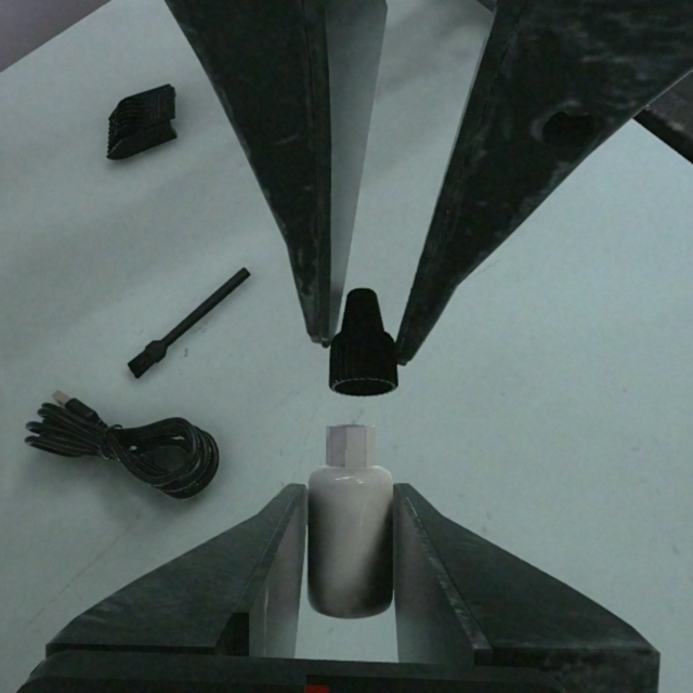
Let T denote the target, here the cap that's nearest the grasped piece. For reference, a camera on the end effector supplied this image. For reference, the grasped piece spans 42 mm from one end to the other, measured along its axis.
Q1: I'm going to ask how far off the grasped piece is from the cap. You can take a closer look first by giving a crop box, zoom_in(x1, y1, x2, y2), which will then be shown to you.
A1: zoom_in(210, 320, 540, 650)
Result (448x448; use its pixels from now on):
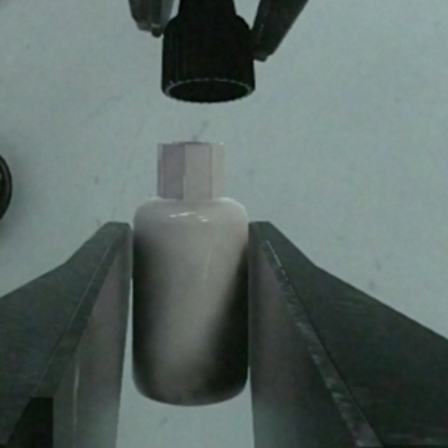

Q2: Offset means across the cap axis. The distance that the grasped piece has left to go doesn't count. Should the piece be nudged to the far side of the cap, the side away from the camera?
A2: No

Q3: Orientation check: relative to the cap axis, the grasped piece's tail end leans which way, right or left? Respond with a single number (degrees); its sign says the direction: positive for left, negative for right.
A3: +0.9

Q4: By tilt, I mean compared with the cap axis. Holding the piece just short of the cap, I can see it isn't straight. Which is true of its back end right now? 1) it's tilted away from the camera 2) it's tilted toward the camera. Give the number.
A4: 1

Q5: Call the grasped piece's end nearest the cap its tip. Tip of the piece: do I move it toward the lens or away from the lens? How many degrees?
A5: Away from the lens, 15.2°
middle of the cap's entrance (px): [208, 91]
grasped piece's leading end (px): [190, 142]
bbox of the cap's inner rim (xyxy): [168, 80, 248, 102]
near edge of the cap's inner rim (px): [208, 79]
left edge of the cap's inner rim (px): [168, 92]
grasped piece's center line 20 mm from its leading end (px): [190, 259]
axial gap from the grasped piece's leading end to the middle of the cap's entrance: 6.5 mm
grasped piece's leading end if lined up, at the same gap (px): [209, 129]
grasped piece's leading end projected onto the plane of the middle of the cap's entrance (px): [190, 107]
